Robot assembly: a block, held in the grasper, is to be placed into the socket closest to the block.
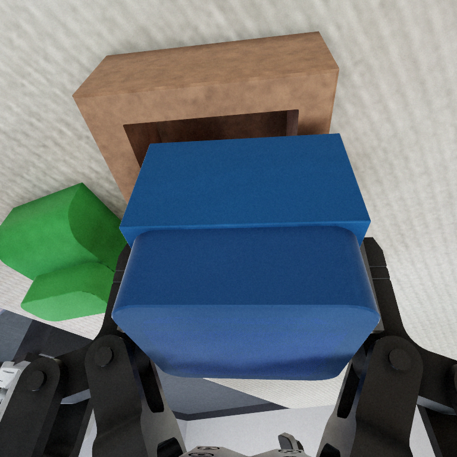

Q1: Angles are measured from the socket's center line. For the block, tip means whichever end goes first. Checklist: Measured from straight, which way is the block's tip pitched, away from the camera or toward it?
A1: The tip is pitched 2° toward the camera.

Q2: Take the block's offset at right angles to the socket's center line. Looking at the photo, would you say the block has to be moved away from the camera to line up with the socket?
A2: Yes

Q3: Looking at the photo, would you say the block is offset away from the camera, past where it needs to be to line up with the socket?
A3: No

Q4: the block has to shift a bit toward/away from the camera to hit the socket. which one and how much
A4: away, 1.1 mm

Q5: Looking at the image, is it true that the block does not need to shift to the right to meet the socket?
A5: Yes

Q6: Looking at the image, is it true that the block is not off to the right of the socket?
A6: No

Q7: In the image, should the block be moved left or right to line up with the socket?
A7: Left
